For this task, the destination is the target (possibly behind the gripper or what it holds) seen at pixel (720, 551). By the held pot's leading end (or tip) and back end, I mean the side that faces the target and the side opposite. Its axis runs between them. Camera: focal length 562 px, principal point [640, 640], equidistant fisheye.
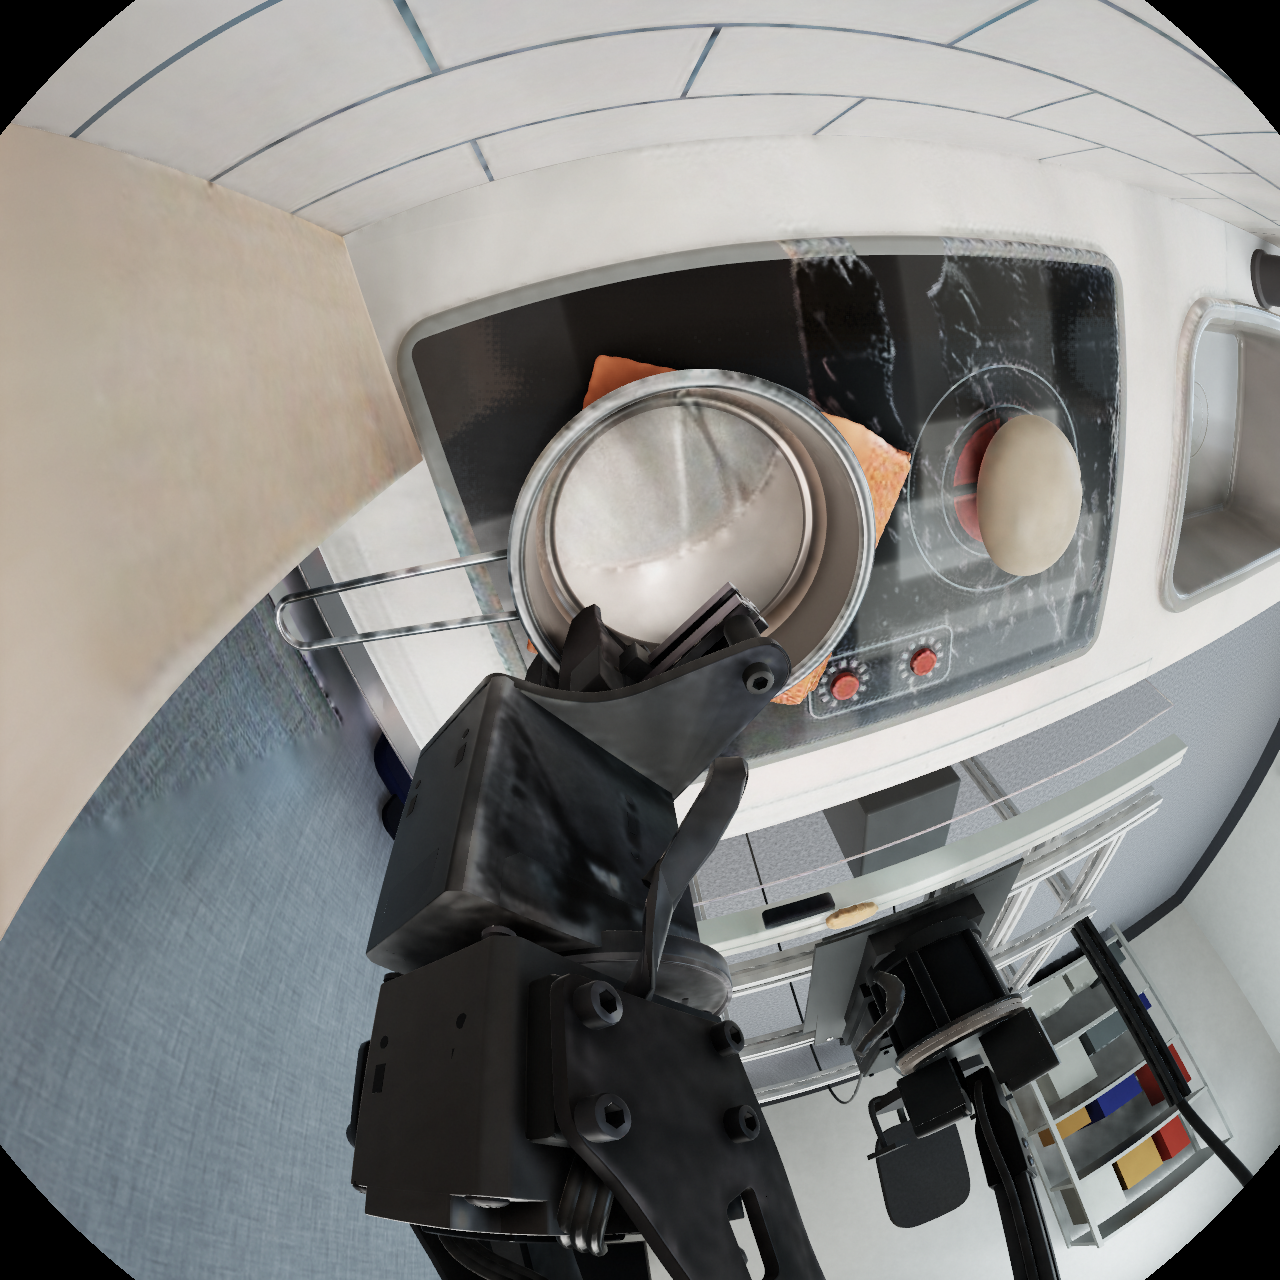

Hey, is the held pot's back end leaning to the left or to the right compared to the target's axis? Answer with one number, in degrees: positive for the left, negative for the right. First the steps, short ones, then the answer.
Leading end at [683, 532]
20 mm back along its center line: [696, 554]
If it were straight, that would be at [696, 555]
The difference has a component of 0.3 px to the left
At about 3.6 px/mm, that's 0.3 / 3.6 = 0.1 mm
Its back end leans asin(0.1 / 20) = 0° that way
Final answer: 0
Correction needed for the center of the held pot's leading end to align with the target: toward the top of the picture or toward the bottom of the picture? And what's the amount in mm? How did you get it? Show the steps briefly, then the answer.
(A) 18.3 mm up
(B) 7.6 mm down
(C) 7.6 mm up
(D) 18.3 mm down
Leading end at [683, 532], target at [720, 551]
Gap along the axis ≈ 2.4 mm
Pushed straight on, it lands at [682, 529]
Its miss has a component of 23.0 px toward the top of the picture
Scale that way ≈ 3.01 px/mm
Offset = 23.0 / 3.01 = 7.6 mm
Final answer: B
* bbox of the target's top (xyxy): [520, 338, 915, 710]
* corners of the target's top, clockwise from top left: [597, 338], [915, 448], [801, 710], [520, 662]
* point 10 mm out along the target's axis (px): [728, 563]
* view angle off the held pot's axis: 21°
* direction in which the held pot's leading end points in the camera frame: [-0.11, -0.48, 0.87]
